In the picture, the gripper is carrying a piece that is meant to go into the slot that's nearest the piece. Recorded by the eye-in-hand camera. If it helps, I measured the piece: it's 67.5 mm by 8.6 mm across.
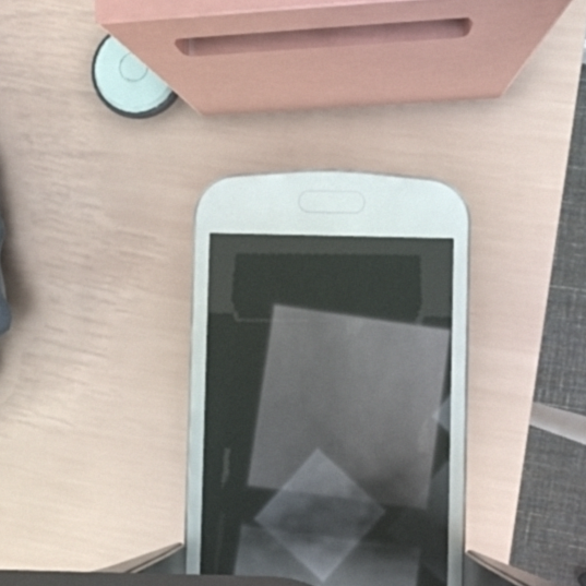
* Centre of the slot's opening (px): (320, 38)
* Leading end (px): (332, 169)
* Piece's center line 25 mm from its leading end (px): (330, 270)
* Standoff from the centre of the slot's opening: 31.1 mm
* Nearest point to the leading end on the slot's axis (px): (324, 166)
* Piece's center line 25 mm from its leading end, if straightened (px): (336, 270)
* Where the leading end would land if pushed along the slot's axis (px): (328, 43)

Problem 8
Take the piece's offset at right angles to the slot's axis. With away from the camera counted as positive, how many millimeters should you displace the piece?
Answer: -3.7 mm

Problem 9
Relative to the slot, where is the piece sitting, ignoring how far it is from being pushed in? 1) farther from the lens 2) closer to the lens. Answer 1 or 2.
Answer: 1

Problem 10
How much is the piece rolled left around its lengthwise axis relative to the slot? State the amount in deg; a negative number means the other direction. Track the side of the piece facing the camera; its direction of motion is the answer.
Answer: -4

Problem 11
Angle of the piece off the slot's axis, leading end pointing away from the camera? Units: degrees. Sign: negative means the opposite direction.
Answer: +1

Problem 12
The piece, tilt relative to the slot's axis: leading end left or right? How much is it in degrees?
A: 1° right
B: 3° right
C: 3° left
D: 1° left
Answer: B
